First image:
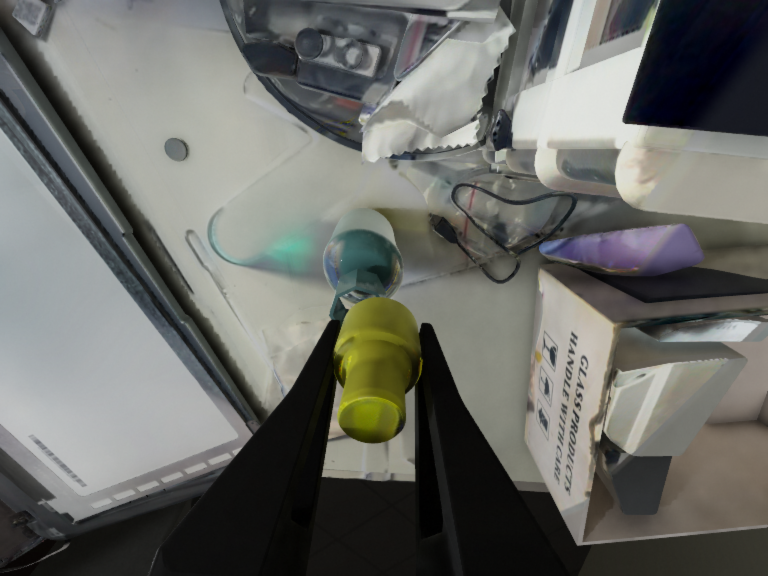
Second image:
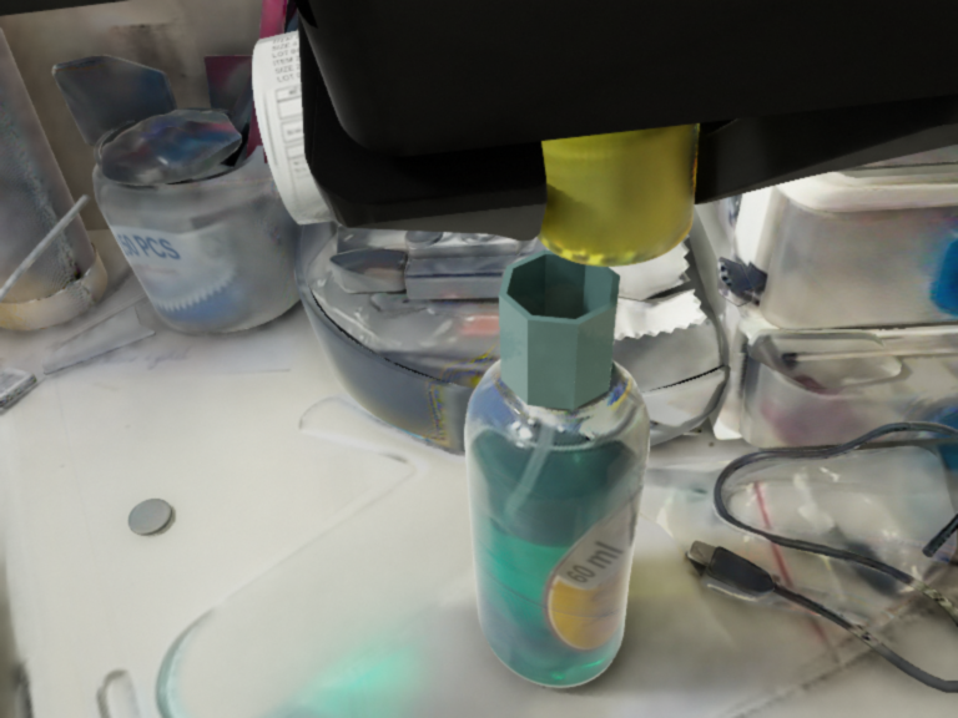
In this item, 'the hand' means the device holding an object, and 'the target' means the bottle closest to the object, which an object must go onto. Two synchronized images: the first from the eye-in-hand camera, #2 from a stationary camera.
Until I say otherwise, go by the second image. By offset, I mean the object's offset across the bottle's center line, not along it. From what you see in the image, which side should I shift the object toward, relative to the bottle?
The left
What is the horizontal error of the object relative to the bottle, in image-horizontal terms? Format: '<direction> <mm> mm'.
right 8.5 mm
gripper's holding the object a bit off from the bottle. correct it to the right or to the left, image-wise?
to the left
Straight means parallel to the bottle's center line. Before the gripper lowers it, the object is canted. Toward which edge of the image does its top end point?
Left
